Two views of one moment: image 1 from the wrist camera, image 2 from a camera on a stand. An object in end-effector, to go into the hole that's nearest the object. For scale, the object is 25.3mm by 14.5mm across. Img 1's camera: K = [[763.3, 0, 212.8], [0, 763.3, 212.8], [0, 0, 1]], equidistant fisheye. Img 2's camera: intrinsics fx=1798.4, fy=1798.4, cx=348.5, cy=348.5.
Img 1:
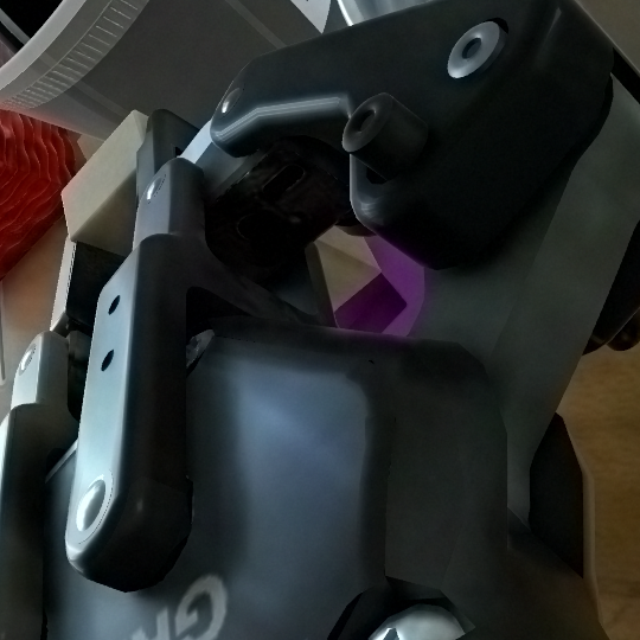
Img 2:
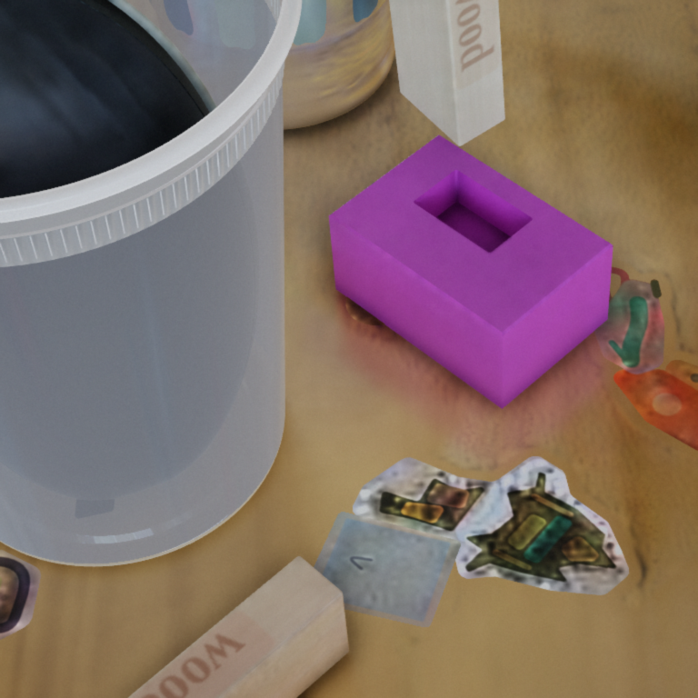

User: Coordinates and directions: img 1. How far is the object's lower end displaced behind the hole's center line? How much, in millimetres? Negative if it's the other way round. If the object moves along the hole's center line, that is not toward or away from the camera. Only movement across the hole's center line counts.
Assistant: -7.2
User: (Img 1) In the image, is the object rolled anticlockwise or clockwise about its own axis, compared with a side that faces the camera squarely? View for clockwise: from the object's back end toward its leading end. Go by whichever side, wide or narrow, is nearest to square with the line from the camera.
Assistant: clockwise
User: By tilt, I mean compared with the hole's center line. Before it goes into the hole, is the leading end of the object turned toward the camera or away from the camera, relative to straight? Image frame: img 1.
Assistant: toward
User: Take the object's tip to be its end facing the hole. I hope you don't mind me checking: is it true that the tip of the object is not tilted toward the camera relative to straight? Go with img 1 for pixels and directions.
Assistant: No
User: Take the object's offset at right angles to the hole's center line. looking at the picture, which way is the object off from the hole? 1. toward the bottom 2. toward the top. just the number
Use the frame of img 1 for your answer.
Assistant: 2
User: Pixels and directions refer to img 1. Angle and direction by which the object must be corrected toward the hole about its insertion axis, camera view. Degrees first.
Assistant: 10° counterclockwise
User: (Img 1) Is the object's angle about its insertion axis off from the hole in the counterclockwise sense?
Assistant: No.
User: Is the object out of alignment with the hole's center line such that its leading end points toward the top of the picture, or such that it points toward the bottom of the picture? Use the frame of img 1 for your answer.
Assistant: down
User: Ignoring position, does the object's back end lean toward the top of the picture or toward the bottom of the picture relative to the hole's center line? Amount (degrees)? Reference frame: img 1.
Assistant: 2 deg up
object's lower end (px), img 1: [335, 281]
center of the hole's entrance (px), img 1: [360, 318]
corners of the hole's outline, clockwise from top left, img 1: [376, 266], [408, 304], [344, 371], [316, 331]
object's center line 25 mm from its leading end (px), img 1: [272, 252]
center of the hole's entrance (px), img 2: [472, 210]
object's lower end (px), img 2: [452, 106]
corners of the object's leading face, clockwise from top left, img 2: [399, 92], [445, 65], [506, 120], [459, 148]
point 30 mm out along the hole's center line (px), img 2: [471, 124]
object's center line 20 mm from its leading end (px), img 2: [446, 47]
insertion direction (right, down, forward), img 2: [0.06, 0.65, 0.76]
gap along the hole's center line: 27.8 mm
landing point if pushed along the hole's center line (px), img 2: [453, 186]
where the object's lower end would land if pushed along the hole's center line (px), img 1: [389, 302]
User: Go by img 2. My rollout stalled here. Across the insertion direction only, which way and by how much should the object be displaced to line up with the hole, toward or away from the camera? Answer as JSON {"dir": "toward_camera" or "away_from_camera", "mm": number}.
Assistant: {"dir": "toward_camera", "mm": 9.1}
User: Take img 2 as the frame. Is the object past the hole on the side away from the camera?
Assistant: Yes
